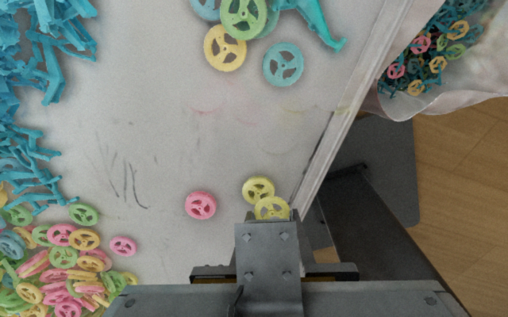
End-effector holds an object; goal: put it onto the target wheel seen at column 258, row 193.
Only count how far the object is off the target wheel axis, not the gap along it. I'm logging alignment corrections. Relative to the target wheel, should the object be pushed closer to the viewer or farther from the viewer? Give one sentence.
It should be pushed closer to the viewer.

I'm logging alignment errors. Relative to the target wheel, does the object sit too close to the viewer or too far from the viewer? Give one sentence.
It sits too far from the viewer.

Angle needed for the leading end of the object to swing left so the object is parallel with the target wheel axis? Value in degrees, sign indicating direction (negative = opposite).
0

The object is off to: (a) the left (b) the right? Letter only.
b

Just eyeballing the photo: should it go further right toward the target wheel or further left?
It should go further left.

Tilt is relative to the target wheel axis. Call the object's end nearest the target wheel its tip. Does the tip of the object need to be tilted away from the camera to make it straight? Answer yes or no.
no

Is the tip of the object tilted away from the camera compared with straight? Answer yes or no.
yes

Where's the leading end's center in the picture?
(271, 210)

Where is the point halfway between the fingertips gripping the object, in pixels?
(272, 218)

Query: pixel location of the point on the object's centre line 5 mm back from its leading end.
(271, 213)

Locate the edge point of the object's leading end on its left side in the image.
(254, 210)

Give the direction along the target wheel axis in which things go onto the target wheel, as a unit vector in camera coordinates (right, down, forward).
[0.03, -0.47, 0.88]

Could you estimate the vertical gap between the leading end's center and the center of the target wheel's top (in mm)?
20.7

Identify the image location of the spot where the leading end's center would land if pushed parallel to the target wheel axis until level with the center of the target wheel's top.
(270, 195)

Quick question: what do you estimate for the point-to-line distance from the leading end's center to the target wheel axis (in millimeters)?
12.1
